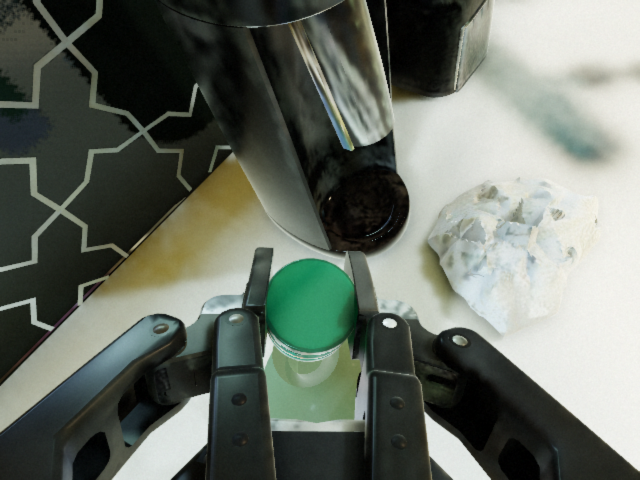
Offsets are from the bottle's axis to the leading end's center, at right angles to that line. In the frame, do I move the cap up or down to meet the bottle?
down

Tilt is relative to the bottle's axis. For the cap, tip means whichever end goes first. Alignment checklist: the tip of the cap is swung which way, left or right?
left

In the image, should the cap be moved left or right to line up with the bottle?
Left

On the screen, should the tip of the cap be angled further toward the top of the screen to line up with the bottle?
No

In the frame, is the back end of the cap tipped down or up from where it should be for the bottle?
down
